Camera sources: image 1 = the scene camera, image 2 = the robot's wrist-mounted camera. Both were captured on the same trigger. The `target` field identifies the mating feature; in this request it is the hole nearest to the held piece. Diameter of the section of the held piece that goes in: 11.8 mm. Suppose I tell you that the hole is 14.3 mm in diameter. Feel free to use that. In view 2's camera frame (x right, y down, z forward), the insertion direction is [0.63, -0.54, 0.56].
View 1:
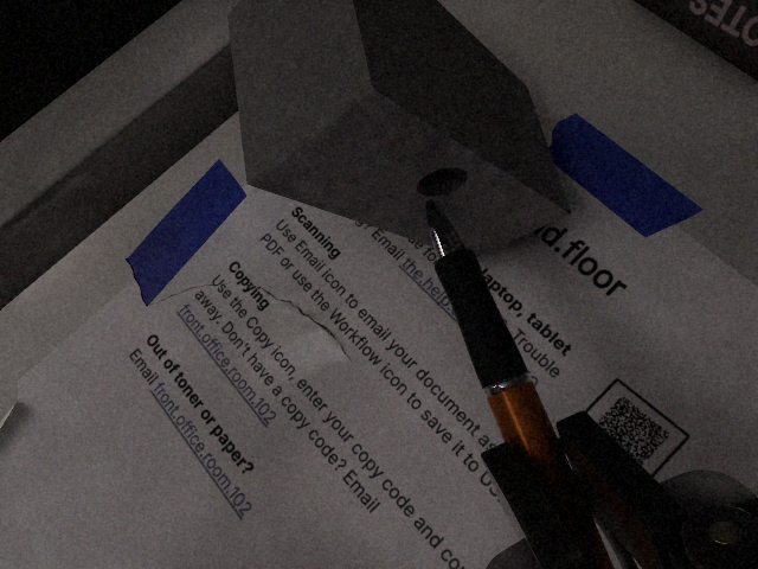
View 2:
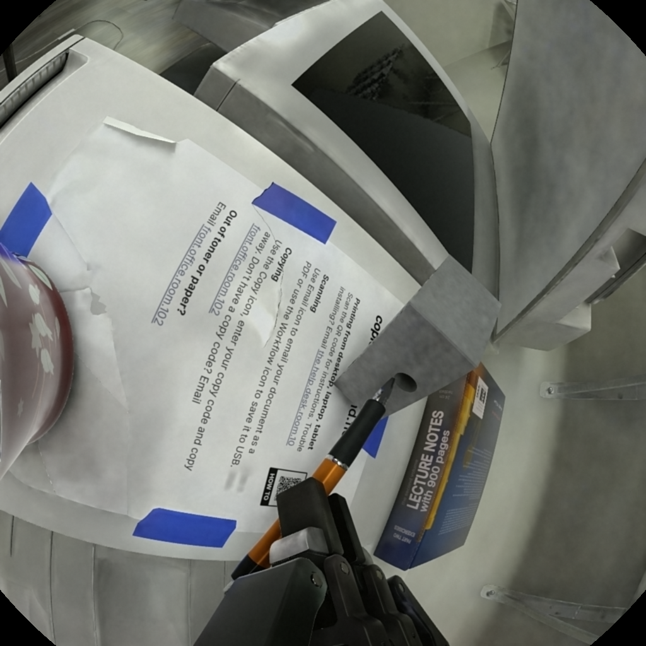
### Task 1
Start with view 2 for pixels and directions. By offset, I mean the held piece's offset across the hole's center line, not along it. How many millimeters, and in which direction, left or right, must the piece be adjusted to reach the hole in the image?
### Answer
6.6 mm, right

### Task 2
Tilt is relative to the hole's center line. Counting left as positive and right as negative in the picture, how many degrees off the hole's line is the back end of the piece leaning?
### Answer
-4°

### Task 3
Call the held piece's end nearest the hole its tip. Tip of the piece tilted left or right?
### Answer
Left

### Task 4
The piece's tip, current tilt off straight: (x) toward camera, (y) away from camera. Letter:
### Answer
x
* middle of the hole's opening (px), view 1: (442, 182)
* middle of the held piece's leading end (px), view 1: (429, 201)
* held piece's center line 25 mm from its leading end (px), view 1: (463, 280)
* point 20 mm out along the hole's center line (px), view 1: (459, 248)
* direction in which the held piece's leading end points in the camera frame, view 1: [-0.33, -0.89, 0.31]
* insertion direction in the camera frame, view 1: [-0.18, -0.92, 0.33]
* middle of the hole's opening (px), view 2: (405, 382)
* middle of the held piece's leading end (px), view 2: (393, 378)
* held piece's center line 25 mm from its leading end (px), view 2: (369, 415)
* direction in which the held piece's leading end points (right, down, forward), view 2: [0.58, -0.66, 0.48]
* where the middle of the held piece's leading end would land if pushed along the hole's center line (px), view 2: (395, 376)
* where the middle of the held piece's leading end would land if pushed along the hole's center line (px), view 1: (427, 194)

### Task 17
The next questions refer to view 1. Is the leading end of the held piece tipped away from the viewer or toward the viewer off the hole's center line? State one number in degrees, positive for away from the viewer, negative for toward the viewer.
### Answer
-3

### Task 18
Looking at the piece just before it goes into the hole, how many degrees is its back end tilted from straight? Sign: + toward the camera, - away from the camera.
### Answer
-3°
